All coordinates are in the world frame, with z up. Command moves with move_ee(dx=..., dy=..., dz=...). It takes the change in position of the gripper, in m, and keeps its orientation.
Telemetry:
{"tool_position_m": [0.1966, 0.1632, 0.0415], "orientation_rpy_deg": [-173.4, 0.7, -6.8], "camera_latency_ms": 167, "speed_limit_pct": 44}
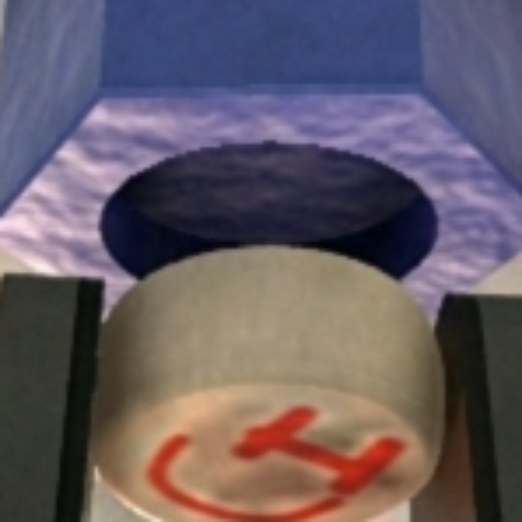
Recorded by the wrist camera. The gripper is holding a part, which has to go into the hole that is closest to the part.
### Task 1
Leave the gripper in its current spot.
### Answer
move_ee(dx=0.0000, dy=0.0000, dz=0.0000)
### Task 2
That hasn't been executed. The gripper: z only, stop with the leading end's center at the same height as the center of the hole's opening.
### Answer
move_ee(dx=0.0000, dy=0.0000, dz=-0.0108)
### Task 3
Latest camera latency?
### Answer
167 ms
